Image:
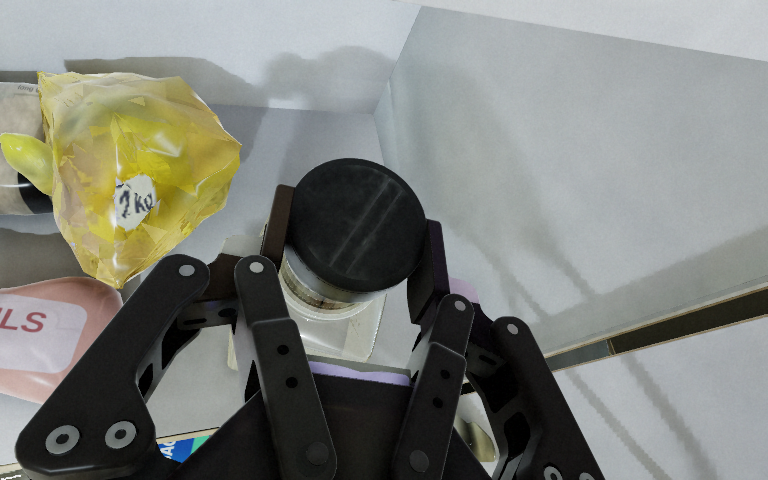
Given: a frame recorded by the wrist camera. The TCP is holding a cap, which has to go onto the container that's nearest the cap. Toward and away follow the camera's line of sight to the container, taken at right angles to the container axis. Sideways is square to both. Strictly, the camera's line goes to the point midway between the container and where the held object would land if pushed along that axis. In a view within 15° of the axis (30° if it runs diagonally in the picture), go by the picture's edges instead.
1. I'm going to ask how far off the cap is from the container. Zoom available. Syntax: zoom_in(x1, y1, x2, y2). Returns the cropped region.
zoom_in(250, 140, 470, 360)
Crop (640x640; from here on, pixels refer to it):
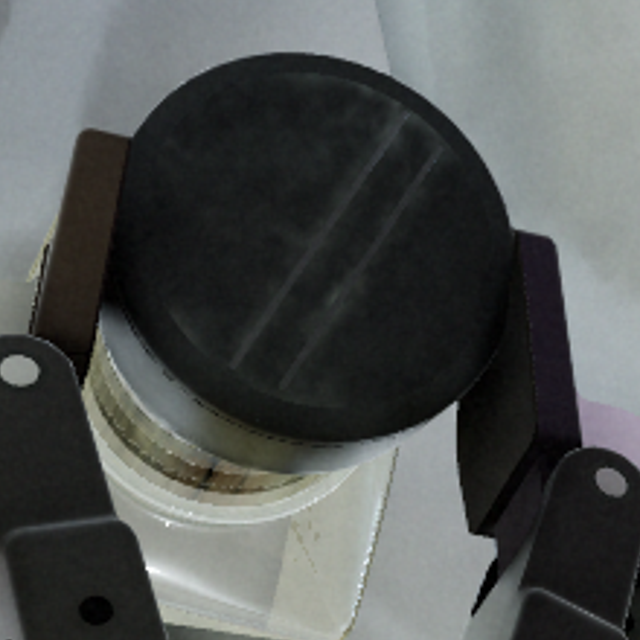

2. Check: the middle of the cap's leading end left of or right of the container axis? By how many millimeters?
2.3 mm right

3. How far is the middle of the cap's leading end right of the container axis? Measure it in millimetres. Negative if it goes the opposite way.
2.3

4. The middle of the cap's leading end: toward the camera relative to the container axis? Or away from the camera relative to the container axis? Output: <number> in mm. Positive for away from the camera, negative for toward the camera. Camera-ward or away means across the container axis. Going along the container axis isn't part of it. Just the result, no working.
-3.1

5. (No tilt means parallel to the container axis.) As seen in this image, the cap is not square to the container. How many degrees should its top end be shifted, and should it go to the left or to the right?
2 degrees, to the left

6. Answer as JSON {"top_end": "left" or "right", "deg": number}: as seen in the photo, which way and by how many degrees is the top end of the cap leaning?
{"top_end": "right", "deg": 2}

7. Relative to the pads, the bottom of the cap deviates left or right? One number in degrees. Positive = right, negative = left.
0

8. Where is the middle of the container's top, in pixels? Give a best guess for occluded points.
(250, 320)

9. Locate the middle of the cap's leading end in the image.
(287, 286)

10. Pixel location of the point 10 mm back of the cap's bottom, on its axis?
(305, 260)

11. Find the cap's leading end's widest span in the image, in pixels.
387

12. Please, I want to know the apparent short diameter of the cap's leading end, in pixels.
348

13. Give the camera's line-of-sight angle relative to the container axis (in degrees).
27

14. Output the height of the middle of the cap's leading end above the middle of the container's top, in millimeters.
21.1

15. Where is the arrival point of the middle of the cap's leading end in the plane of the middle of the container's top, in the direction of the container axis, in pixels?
(254, 343)

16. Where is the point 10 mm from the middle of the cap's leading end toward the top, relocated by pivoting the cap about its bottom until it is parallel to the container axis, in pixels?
(305, 255)

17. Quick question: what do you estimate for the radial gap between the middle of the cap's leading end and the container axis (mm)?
3.9
